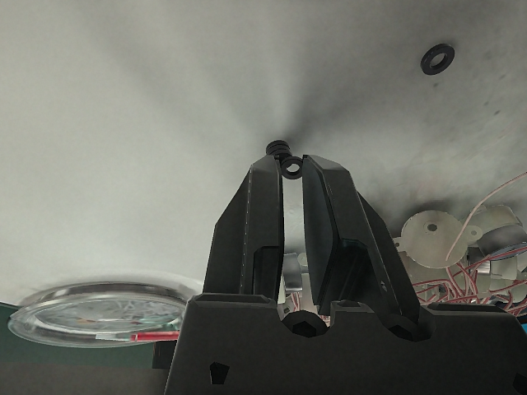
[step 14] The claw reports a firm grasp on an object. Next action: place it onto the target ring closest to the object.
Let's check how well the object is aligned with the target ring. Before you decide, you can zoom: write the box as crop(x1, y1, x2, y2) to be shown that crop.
crop(250, 120, 350, 220)
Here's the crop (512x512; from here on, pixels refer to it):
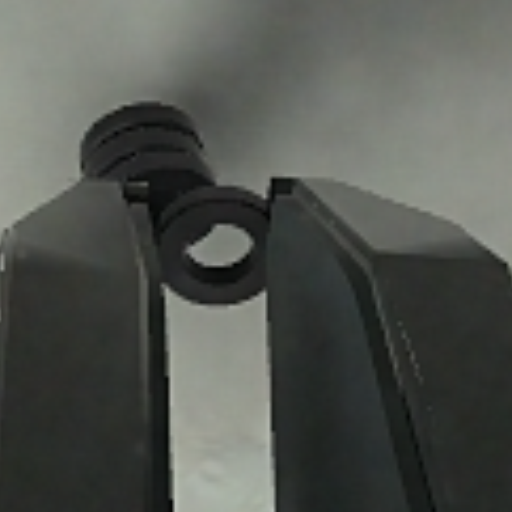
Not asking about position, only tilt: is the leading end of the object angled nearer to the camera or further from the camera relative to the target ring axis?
further
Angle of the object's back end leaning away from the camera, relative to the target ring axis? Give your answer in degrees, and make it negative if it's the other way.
-15
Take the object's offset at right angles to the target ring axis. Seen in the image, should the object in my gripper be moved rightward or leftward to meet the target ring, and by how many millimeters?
Leftward, 3.8 mm
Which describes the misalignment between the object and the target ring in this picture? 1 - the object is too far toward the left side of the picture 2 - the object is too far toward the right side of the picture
2
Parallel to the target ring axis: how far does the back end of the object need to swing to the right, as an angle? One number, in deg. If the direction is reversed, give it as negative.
5
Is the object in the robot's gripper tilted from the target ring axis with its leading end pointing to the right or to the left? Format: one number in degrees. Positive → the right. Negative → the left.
5
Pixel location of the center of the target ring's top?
(160, 216)
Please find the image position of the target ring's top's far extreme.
(170, 257)
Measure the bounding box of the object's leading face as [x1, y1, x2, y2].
[152, 182, 284, 290]
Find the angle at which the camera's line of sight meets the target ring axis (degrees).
48 degrees
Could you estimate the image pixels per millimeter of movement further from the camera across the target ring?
9.1
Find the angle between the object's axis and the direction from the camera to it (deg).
35 degrees
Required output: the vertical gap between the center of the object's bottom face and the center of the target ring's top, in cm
0.30 cm
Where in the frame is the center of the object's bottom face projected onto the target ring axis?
(166, 247)
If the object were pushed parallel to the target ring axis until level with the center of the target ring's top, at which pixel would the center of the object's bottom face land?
(210, 207)
